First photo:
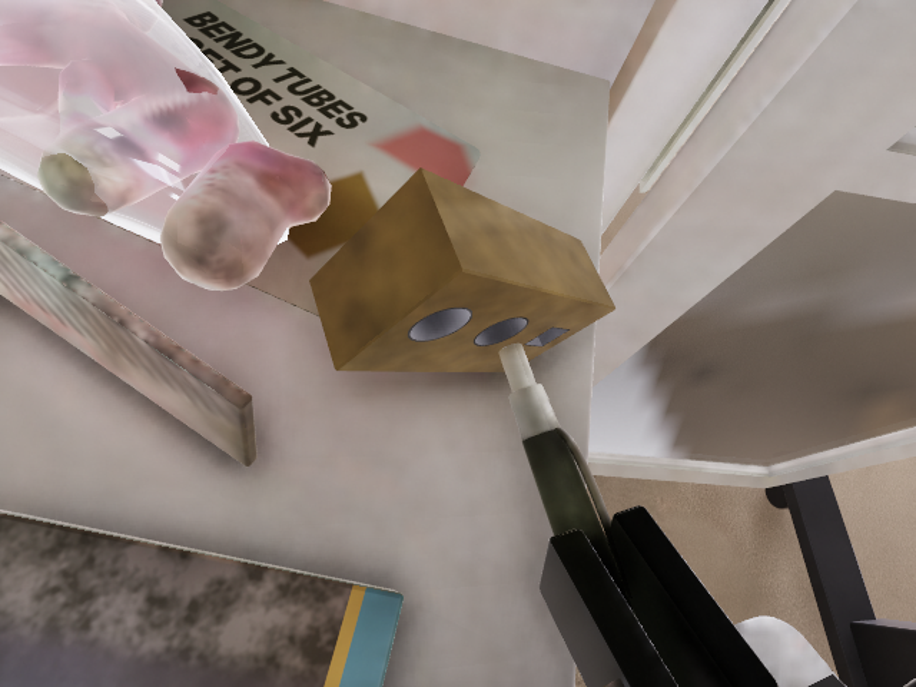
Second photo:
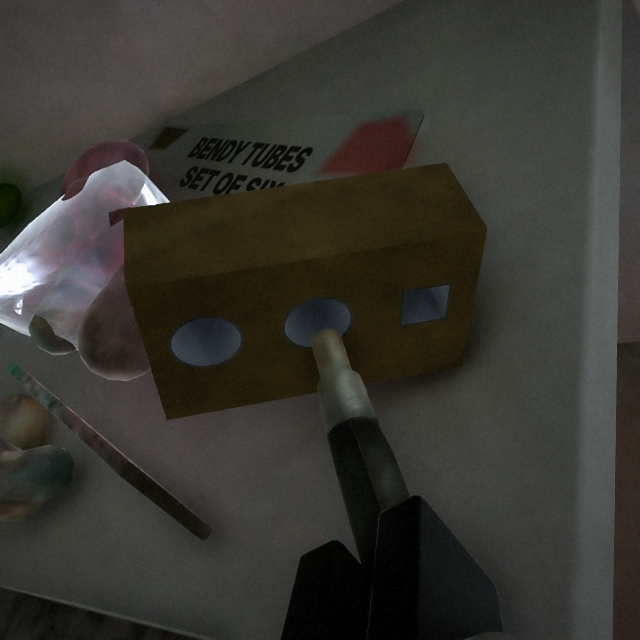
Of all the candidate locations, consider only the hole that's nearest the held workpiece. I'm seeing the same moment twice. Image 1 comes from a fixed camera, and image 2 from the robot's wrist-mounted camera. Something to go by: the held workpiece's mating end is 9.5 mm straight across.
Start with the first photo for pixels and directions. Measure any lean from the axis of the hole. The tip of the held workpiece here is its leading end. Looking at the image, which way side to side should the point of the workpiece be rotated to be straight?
Left
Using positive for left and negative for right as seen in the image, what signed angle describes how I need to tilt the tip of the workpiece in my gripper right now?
2.5°
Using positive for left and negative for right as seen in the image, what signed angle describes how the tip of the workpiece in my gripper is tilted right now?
-2.5°
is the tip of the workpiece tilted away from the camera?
no
